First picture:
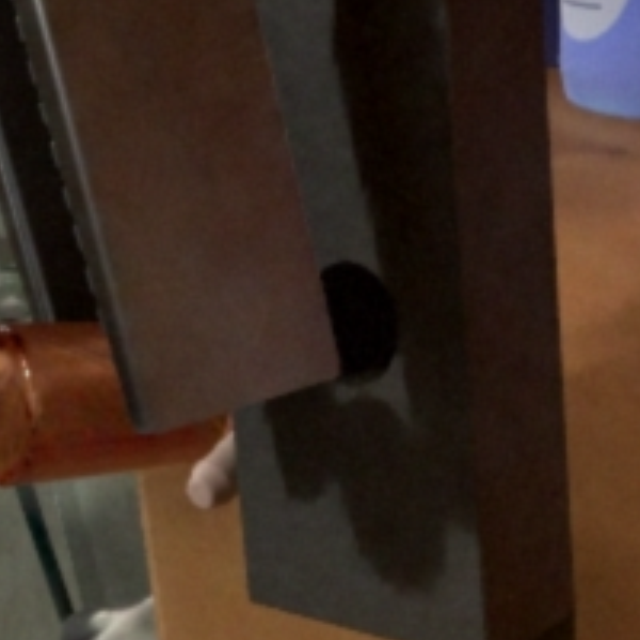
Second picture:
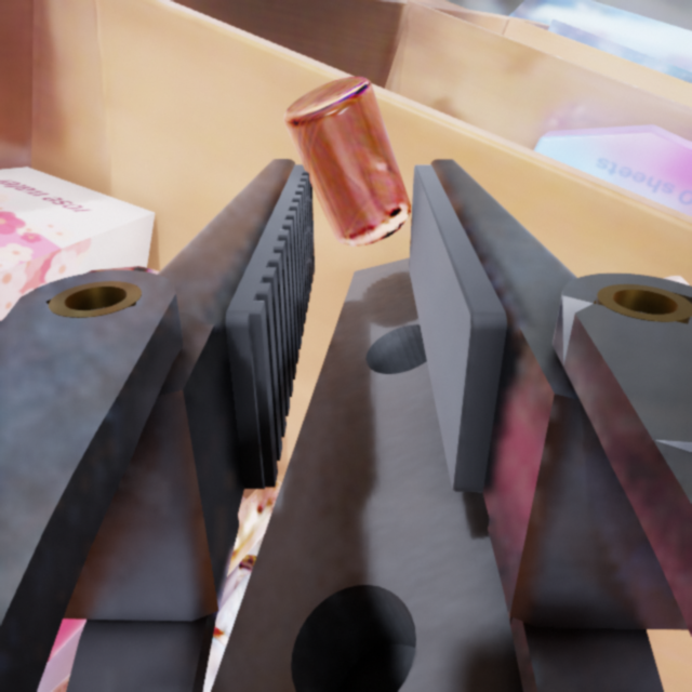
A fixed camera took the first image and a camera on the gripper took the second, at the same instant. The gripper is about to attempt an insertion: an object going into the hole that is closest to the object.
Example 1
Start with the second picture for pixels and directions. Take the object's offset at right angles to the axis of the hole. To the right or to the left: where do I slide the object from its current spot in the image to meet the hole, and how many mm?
To the left, 3 mm

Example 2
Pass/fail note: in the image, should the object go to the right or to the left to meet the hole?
To the left

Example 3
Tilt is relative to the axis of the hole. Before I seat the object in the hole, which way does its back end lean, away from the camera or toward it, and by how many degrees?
Toward the camera, by 8 degrees.

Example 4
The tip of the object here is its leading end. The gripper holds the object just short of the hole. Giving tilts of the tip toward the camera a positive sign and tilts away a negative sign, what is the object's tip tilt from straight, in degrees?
-8°

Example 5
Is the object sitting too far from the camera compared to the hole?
Yes

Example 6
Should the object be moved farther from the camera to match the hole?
No
